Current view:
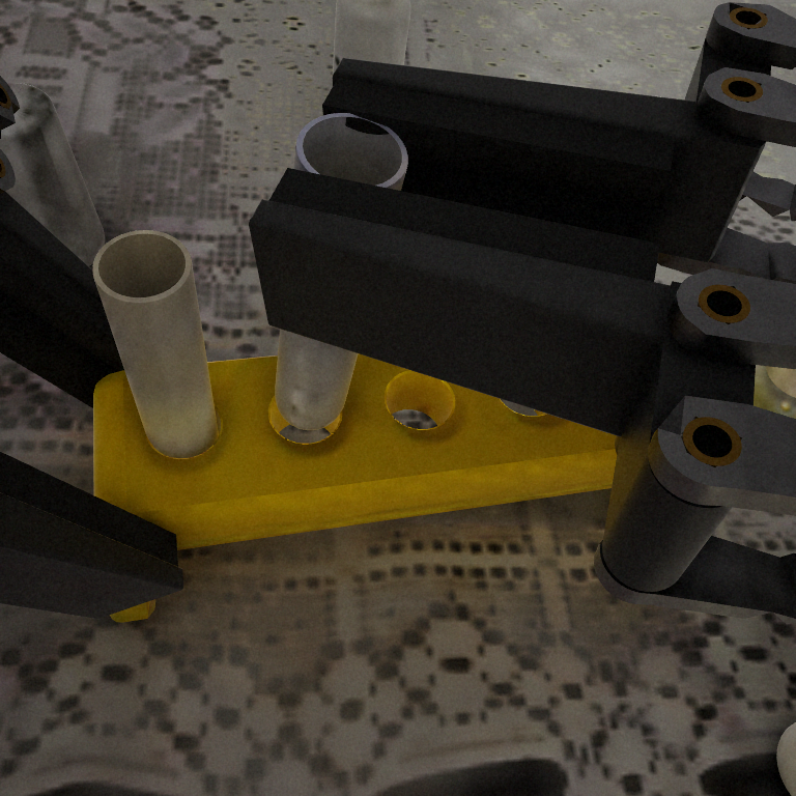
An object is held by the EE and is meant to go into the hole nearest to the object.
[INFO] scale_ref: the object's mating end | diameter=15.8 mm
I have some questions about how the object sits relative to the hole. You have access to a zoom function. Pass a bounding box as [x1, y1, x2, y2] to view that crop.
[230, 260, 420, 450]
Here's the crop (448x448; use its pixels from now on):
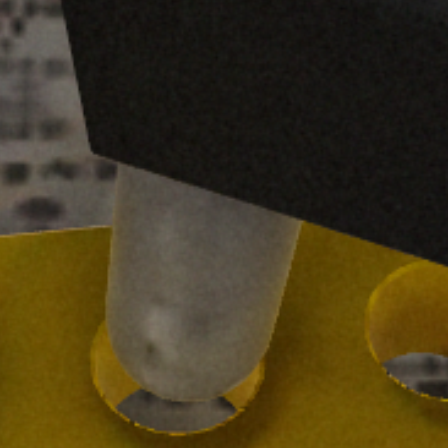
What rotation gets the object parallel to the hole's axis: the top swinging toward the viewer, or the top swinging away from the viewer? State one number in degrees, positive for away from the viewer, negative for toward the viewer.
1
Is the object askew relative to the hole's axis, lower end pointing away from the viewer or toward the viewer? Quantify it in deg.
Away, 1°
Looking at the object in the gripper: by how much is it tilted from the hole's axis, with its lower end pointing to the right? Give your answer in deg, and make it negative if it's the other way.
-4
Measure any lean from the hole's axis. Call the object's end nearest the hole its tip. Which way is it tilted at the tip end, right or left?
left
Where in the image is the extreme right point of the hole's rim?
(261, 361)
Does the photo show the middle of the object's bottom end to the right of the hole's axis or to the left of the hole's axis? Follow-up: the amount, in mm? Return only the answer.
Right, 0.6 mm
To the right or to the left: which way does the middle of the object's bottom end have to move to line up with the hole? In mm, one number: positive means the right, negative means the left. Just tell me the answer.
-0.6
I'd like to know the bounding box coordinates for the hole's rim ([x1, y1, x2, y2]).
[95, 290, 260, 430]
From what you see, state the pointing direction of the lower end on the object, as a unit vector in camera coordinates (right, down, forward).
[-0.18, 0.52, 0.84]
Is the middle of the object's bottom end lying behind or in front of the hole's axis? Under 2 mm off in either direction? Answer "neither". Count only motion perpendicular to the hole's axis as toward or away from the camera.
neither
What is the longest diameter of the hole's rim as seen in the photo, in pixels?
165 px
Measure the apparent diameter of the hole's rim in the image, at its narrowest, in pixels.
139 px
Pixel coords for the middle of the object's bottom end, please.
(184, 349)
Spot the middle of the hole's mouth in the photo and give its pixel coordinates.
(178, 358)
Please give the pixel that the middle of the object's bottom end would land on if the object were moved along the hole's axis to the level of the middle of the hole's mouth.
(184, 357)
